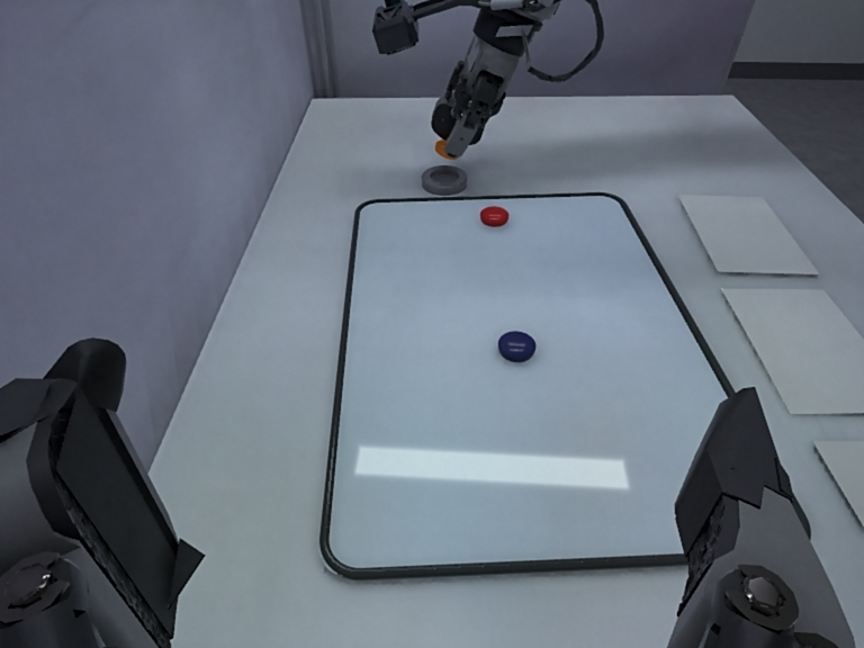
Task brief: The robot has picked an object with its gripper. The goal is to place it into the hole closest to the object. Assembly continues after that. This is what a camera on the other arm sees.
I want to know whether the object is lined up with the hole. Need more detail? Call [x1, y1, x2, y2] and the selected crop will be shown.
[400, 90, 520, 210]
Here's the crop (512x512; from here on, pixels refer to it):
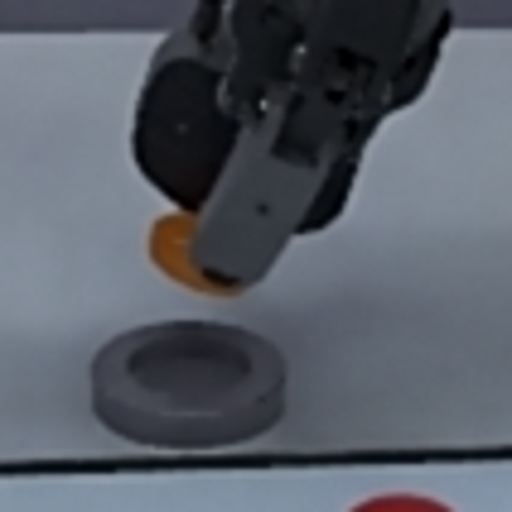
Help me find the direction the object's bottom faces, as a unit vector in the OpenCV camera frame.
[-0.33, 0.70, 0.63]
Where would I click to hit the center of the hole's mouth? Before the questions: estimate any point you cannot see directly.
(188, 365)
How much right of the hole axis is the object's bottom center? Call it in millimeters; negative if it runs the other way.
2
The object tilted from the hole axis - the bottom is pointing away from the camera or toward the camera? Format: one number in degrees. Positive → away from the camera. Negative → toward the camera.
-1
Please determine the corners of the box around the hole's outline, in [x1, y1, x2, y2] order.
[126, 336, 251, 395]
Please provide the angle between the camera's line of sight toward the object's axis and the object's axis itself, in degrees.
67
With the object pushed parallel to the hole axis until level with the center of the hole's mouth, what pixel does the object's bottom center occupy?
(197, 365)
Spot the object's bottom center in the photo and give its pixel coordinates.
(198, 267)
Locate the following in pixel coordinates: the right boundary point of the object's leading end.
(250, 285)
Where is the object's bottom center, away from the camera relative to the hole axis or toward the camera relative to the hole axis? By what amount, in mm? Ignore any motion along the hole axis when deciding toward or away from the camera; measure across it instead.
Unclear from this view: somewhere between 7 mm toward and 5 mm away. I'd look again from closer, or from another side.
